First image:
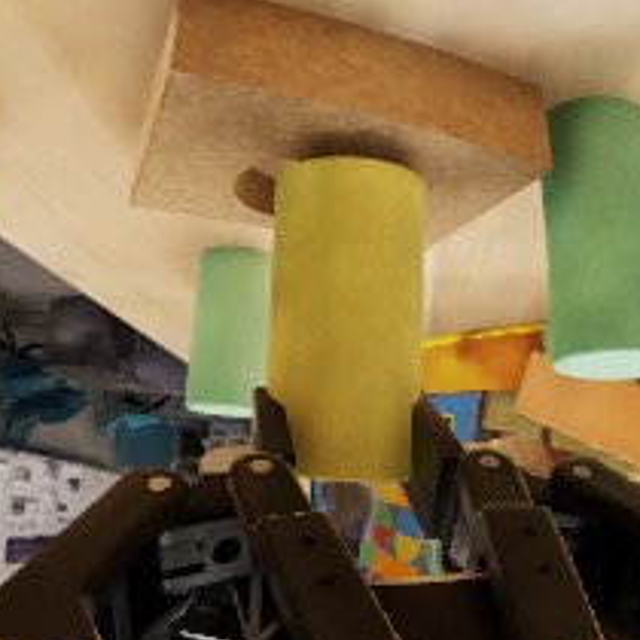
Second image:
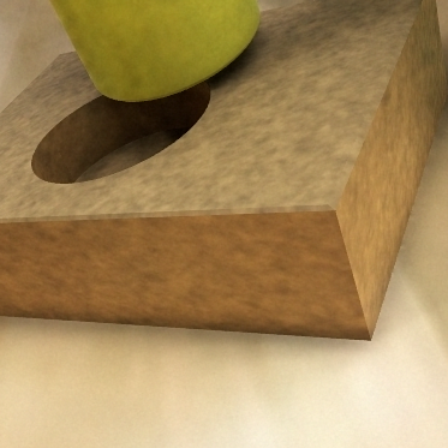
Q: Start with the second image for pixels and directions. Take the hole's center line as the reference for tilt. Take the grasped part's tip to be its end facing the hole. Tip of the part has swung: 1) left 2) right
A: 2
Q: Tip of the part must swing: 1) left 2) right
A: 1
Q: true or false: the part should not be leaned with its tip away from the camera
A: true
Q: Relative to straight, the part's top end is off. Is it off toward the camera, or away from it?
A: toward
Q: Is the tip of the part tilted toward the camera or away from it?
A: away
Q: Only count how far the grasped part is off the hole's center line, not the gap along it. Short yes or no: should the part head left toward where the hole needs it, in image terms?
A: Yes
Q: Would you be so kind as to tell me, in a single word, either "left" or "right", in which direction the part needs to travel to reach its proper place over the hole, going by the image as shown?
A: left
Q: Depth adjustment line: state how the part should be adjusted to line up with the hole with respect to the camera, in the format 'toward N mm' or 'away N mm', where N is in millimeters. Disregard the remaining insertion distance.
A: toward 14 mm
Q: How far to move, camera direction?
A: 14 mm toward the camera.
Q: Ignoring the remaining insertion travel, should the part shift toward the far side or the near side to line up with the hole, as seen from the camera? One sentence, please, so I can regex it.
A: It should shift toward the near side.
